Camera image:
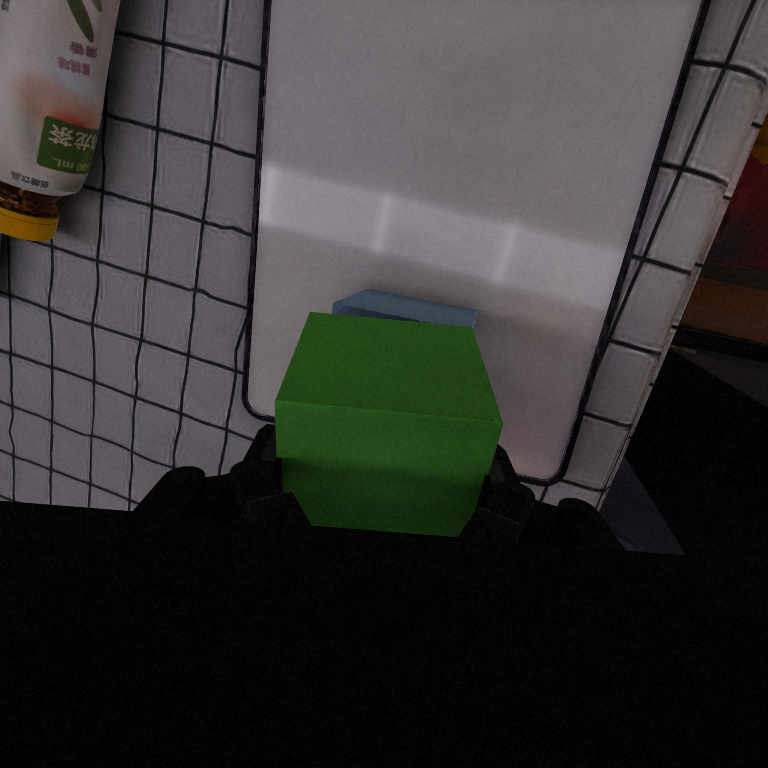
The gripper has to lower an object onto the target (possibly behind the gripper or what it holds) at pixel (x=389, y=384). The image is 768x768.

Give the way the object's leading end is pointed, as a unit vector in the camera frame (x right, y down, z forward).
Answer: [0.02, -0.52, 0.85]
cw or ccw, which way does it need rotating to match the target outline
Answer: cw
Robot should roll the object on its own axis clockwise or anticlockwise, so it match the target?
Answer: clockwise
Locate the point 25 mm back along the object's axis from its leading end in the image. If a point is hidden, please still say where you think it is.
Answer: (383, 417)
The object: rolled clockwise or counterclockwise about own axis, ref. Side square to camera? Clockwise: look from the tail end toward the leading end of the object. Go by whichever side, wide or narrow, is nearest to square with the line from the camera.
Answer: clockwise
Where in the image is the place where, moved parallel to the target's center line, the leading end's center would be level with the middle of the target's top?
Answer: (390, 377)
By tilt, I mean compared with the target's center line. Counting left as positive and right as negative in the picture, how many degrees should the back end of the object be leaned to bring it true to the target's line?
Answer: 10.4°
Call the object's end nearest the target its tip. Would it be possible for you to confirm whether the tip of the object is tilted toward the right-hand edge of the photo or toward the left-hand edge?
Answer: It is tilted toward the left-hand edge.
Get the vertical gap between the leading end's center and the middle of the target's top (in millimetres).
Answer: 15.0
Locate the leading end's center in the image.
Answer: (384, 386)
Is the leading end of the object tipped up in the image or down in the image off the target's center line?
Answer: up
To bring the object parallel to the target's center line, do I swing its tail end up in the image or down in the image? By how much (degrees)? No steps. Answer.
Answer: 14.5 degrees up
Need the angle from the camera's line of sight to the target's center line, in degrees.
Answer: 20.5
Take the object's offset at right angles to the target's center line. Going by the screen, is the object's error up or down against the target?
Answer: The error is up on the screen.
